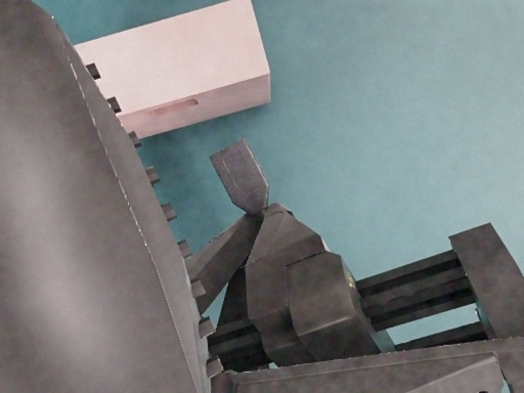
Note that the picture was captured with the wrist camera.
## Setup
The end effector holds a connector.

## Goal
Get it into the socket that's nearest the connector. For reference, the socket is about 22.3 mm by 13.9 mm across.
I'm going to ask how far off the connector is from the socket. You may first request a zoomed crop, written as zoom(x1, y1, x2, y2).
zoom(100, 20, 340, 260)
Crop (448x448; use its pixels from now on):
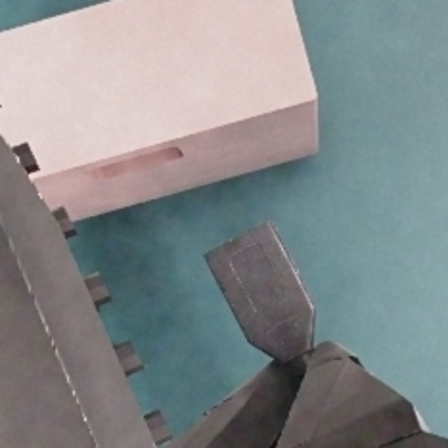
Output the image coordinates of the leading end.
[237, 237]
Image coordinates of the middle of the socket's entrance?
[135, 164]
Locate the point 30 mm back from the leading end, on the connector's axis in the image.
[297, 353]
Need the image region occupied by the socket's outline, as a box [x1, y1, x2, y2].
[80, 145, 186, 181]
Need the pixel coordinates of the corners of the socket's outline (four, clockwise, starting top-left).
[80, 172], [176, 145], [186, 156], [97, 181]
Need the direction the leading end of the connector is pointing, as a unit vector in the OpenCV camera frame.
[-0.46, -0.89, -0.04]
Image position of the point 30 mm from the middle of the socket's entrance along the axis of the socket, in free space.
[170, 289]
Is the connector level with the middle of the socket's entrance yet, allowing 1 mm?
No
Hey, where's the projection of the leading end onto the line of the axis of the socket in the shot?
[161, 258]
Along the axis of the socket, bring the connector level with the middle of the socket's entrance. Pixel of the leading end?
[211, 142]
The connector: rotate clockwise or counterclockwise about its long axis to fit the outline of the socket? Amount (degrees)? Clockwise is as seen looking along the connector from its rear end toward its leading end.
Counterclockwise, 1°
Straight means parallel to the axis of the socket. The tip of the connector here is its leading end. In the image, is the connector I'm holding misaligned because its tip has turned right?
No
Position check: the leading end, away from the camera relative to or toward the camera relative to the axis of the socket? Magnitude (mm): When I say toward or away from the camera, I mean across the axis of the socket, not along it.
Toward, 2.7 mm
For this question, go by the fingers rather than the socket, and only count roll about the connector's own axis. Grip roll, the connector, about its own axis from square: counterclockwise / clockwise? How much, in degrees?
Clockwise, 15°
